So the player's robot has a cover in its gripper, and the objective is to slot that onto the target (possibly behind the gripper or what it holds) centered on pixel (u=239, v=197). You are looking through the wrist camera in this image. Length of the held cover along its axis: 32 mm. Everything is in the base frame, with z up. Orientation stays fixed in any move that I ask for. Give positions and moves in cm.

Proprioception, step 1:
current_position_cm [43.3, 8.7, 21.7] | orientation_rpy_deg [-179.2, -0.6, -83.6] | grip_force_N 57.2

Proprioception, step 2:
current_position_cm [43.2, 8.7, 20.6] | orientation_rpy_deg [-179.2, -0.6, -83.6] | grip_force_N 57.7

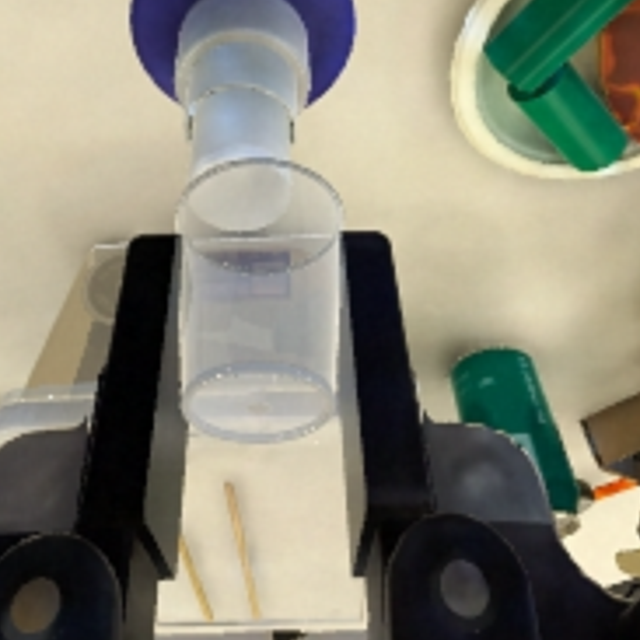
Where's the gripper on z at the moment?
20.6 cm
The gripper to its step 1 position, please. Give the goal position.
[43.3, 8.7, 21.7]
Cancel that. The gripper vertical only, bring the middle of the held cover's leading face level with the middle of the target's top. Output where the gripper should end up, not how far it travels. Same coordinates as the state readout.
[43.2, 8.7, 19.8]
